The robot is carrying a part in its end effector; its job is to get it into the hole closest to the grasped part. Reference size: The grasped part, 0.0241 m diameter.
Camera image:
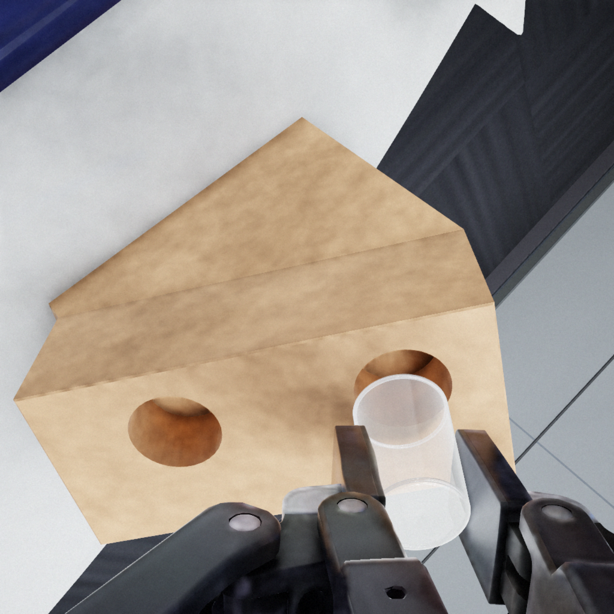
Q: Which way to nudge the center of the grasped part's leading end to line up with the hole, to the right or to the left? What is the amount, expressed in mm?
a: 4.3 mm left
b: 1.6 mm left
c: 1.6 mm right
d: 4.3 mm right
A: c
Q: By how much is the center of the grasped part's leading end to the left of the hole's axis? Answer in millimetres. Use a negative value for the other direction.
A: 1.6
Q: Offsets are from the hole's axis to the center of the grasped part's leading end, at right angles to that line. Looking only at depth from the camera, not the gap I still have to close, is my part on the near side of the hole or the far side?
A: It's on the far side.
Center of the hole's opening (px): [402, 389]
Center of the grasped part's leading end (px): [400, 411]
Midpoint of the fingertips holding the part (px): [406, 464]
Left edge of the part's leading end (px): [353, 419]
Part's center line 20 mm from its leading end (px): [410, 468]
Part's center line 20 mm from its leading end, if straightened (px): [409, 469]
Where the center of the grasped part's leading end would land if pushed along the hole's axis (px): [399, 406]
